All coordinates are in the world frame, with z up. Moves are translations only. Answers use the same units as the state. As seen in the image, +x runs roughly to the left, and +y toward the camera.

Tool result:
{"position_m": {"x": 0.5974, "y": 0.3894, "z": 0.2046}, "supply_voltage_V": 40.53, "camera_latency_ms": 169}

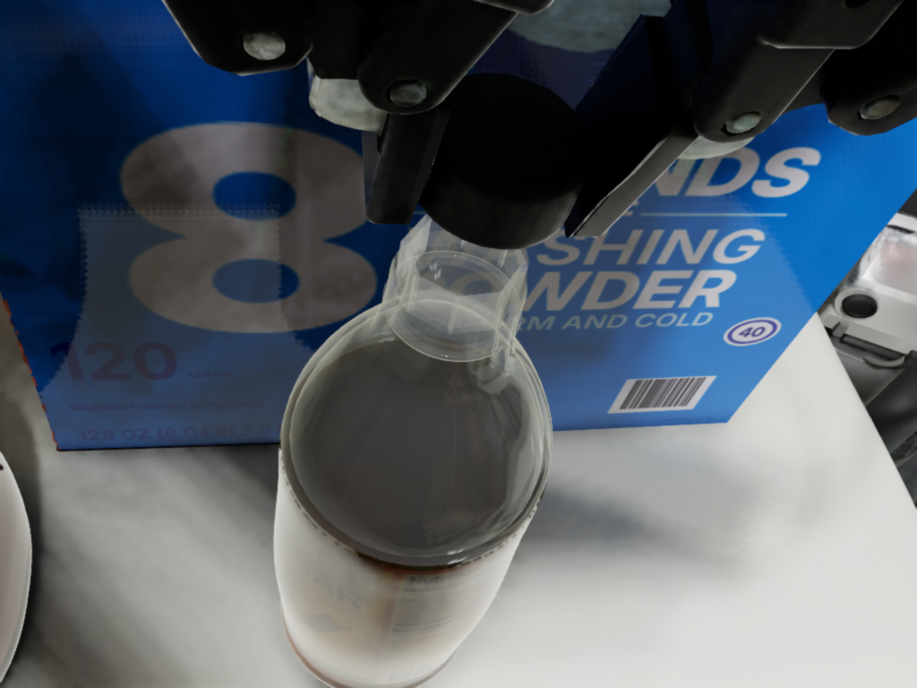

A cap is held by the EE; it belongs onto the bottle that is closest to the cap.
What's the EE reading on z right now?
0.2046 m
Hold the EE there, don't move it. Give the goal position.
{"x": 0.5974, "y": 0.3894, "z": 0.2046}
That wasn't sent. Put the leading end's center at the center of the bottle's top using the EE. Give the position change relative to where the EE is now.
{"x": 0.0016, "y": 0.0034, "z": -0.0155}
